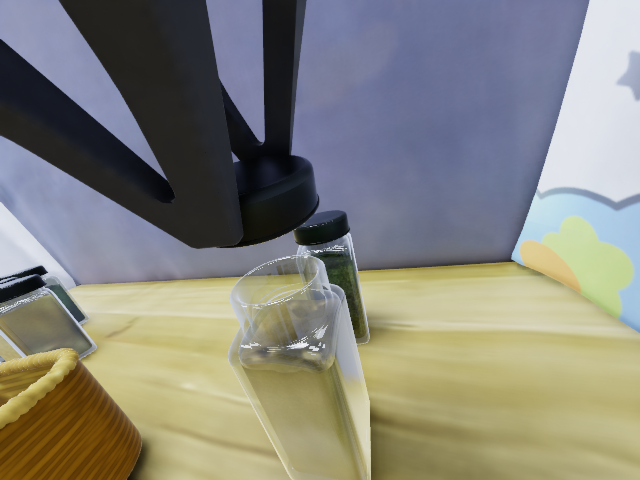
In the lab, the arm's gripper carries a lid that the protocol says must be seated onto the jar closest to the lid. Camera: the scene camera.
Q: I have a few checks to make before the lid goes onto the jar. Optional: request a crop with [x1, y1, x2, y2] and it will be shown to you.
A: [140, 130, 360, 350]
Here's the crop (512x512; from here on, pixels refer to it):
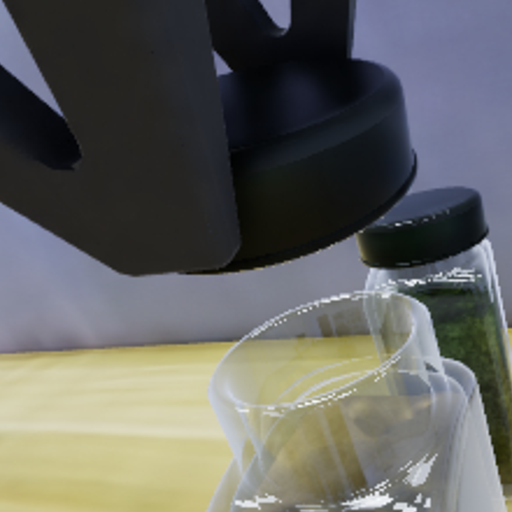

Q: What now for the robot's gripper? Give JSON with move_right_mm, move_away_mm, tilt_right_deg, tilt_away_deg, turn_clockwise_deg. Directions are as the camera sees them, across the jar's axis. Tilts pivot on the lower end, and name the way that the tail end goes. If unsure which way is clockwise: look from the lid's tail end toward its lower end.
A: {"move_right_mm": -1.4, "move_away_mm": -1.2, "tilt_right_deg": 1, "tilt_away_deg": 18, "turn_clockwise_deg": 0}
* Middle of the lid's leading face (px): (277, 186)
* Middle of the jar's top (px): (320, 338)
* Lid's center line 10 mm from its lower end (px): (255, 123)
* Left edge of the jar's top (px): (204, 382)
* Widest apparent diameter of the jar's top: 237 px
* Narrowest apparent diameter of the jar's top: 99 px
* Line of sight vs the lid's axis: 66°
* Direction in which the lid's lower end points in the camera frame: [0.13, 0.80, 0.59]

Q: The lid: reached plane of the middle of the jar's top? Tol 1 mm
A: No
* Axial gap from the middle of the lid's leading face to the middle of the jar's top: 26.0 mm
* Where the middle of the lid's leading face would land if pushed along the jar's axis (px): (327, 332)
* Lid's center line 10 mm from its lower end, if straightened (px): (255, 120)
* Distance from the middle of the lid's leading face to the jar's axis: 1.9 mm
